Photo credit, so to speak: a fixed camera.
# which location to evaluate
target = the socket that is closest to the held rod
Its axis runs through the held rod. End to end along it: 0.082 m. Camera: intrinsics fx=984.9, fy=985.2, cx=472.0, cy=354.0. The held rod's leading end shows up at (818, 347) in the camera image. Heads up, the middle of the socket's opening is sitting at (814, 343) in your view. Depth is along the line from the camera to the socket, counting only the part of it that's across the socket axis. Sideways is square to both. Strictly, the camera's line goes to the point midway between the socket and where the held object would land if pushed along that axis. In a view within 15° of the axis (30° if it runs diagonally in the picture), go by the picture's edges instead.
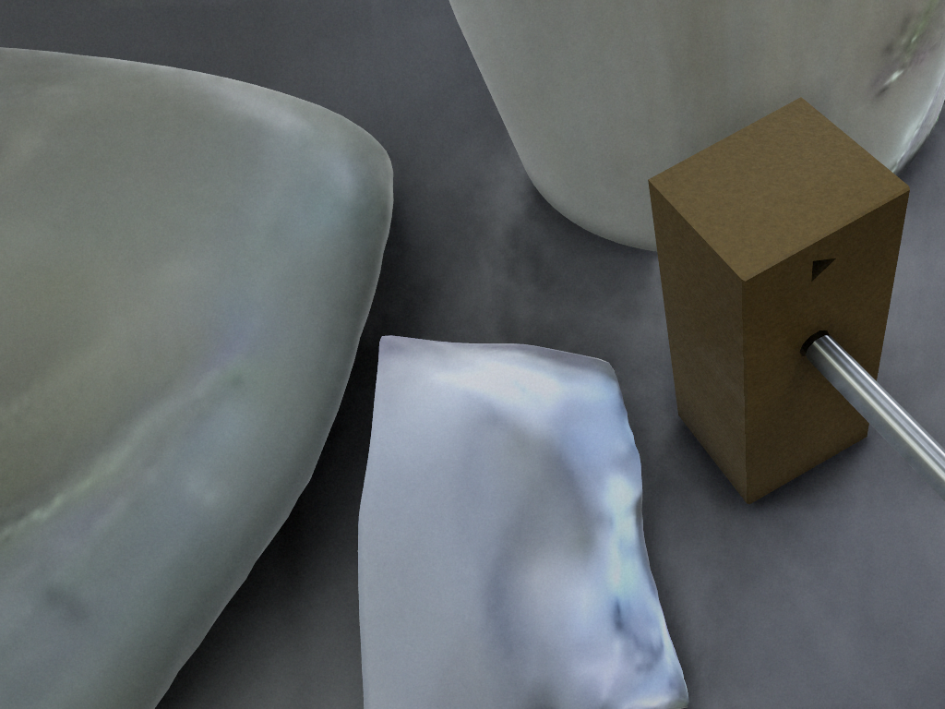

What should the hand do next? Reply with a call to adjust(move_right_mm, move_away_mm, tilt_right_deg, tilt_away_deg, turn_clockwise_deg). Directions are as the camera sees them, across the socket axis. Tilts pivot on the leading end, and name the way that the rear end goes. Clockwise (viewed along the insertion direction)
adjust(-0.1, -0.4, -1, 1, 0)
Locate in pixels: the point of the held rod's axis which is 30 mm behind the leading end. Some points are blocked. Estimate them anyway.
(937, 468)
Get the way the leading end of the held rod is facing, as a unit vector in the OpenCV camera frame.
[-0.43, -0.66, 0.62]
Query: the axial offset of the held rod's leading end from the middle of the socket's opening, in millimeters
1.0 mm
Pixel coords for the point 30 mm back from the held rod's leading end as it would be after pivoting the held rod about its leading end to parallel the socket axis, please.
(935, 470)
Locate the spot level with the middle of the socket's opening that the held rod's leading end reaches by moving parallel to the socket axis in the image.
(815, 343)
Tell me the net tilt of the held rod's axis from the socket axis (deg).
1°
